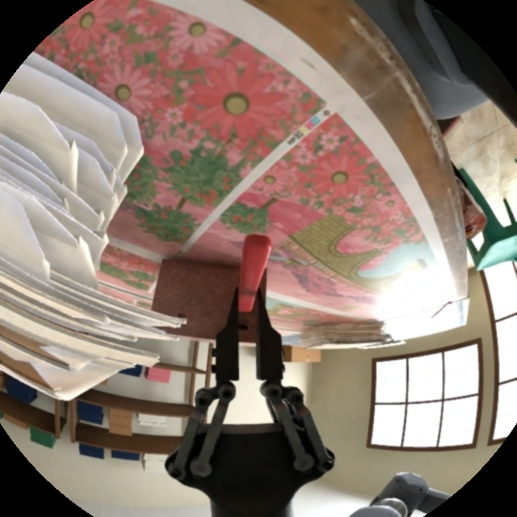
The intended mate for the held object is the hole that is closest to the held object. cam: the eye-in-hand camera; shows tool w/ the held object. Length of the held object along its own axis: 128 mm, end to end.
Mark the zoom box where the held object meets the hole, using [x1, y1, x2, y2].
[210, 260, 310, 360]
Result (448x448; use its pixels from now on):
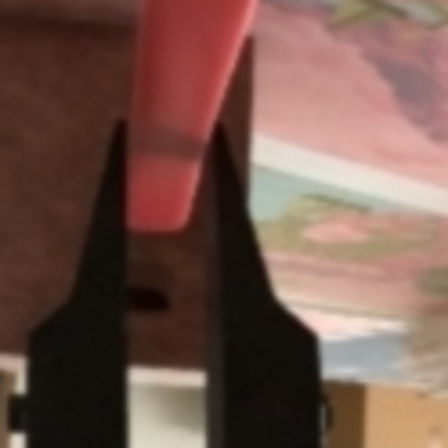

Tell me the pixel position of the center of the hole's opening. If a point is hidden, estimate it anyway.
(134, 285)

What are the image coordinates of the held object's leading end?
(149, 223)

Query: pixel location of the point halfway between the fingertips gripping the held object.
(167, 114)

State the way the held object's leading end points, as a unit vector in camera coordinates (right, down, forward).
[-0.11, 0.44, 0.89]

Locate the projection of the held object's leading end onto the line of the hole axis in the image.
(135, 277)

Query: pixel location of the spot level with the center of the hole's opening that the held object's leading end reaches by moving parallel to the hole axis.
(147, 233)

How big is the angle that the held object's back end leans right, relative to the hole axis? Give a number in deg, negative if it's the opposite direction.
1

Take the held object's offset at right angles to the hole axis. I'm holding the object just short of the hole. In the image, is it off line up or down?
up

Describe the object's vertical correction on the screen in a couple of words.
Move it down

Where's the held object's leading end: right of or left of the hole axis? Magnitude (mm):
right, 2.7 mm

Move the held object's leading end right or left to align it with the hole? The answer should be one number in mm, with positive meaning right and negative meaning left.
-2.7
